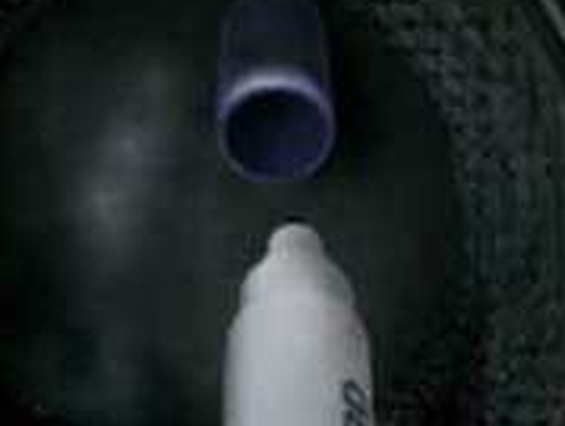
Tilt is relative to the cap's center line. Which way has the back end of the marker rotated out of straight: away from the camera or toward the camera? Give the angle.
Toward the camera, 3°
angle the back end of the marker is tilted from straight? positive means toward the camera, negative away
+3°
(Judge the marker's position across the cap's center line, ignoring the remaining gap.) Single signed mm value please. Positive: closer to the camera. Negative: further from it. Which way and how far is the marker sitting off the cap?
1.8
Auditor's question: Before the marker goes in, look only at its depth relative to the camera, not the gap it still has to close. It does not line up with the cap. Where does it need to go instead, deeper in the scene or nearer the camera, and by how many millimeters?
Deeper in the scene, 1.8 mm
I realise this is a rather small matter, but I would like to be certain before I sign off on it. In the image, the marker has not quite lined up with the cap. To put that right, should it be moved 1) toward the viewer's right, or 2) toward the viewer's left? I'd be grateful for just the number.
2
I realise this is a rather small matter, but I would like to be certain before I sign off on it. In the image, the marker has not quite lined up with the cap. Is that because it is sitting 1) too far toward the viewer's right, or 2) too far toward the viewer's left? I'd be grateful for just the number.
1
